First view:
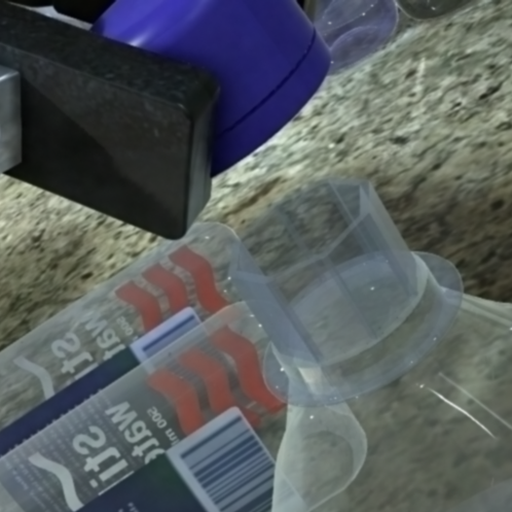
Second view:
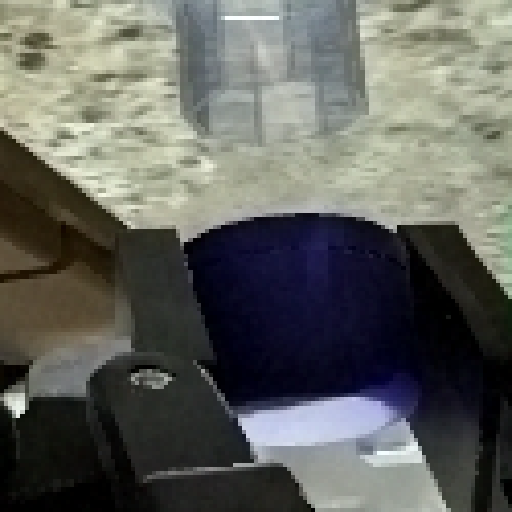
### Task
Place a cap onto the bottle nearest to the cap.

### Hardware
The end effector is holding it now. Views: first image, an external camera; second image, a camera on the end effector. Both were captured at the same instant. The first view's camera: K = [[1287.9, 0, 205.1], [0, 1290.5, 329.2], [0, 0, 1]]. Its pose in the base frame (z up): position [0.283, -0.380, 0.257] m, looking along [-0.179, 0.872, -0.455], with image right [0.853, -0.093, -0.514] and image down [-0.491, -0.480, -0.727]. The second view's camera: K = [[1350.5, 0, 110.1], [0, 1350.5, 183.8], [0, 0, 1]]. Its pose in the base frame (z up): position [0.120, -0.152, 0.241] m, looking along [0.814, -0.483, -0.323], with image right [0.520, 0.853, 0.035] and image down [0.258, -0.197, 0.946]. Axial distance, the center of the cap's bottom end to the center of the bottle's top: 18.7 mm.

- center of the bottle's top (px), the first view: [297, 228]
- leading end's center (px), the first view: [242, 117]
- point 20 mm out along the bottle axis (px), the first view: [226, 114]
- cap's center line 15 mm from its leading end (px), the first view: [174, 28]
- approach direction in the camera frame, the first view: [0.51, 0.73, 0.45]
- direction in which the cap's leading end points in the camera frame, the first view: [0.60, 0.70, 0.39]
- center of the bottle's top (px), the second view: [275, 114]
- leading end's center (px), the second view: [286, 259]
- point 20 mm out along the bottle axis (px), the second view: [287, 265]
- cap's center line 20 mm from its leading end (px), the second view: [299, 417]
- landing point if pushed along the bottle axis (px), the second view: [274, 119]
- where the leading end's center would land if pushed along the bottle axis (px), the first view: [308, 224]

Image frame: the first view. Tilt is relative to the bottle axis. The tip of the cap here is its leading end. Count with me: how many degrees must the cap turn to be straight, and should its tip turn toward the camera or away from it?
3 degrees, away from the camera.

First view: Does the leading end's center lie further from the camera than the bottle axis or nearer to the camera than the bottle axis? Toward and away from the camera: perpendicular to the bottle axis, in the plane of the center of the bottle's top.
nearer

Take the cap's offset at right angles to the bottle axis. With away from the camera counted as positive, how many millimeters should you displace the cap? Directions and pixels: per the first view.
1.0 mm

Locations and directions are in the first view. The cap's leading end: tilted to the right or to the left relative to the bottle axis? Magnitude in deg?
right, 5°

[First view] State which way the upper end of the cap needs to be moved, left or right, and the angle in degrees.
Right, 5 degrees

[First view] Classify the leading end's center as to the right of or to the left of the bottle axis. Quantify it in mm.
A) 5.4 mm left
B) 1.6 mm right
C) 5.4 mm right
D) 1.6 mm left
B

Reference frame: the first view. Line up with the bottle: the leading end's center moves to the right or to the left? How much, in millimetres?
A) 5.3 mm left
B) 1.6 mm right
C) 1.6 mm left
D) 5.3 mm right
C
